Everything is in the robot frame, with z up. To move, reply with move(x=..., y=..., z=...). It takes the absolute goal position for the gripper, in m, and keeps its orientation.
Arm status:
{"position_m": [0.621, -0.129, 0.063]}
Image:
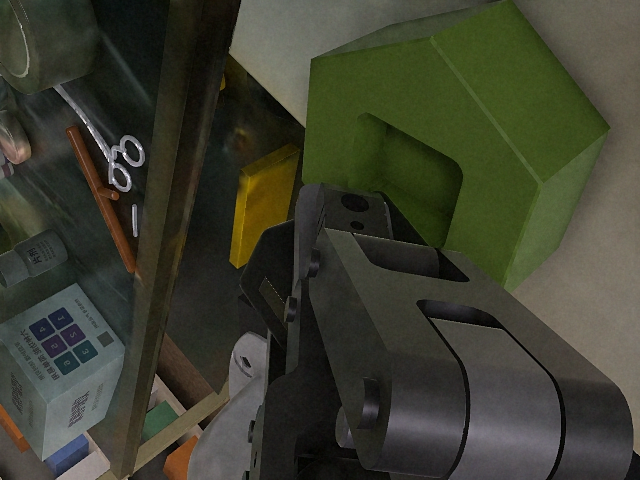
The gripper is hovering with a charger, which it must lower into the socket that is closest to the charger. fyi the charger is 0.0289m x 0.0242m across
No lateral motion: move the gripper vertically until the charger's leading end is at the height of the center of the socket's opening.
move(x=0.621, y=-0.129, z=0.056)
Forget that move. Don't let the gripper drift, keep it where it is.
move(x=0.621, y=-0.129, z=0.063)
